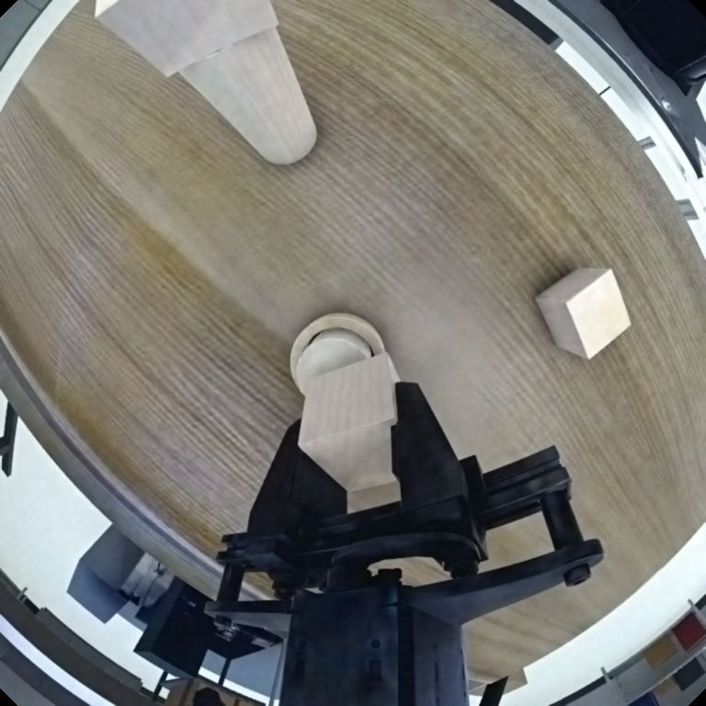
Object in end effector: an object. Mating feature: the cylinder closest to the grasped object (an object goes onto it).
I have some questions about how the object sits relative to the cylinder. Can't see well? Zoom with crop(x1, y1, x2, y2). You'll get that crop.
crop(240, 310, 480, 550)
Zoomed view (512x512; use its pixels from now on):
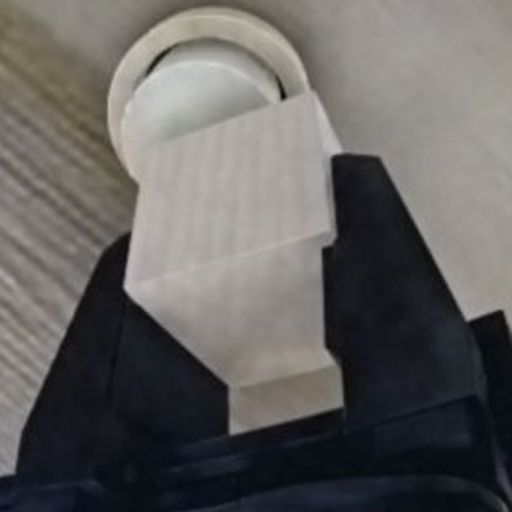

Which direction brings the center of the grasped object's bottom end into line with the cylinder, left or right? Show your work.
Leading end at (263, 182), cylinder at (199, 141)
Gap along the axis ≈ 8.5 mm
Pushed straight on, it lands at (263, 165)
Its miss has a component of 67.6 px right
Scale that way ≈ 5.59 px/mm
Offset = 67.6 / 5.59 = 12.1 mm
=> Left

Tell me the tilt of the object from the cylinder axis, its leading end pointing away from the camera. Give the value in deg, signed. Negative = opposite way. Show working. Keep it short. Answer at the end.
If it were straight, the object would be seen about 20° from end-on
It's seen about 43° from end-on
Its tail end leans 43 - 20 = 23° farther from the camera, so its leading end points closer to the camera
=> -23

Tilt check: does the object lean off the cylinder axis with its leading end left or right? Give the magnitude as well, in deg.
6° left

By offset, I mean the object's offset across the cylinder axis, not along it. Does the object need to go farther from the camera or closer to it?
Closer to the camera, by 2.3 mm.

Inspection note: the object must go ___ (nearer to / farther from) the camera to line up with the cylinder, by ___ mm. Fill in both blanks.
Nearer to, 2.3 mm

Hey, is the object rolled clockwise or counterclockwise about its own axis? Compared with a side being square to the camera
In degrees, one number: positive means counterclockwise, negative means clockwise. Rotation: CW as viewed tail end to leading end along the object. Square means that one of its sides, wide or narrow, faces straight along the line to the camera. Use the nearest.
22

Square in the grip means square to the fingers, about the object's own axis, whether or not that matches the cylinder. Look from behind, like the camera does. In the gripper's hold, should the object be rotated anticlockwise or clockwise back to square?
It should be rotated anticlockwise by 5 degrees.
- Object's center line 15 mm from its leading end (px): (264, 248)
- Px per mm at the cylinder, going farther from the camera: 5.3
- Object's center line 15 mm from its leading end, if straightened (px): (261, 216)
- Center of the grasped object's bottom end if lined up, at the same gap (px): (194, 155)
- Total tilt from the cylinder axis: 23°
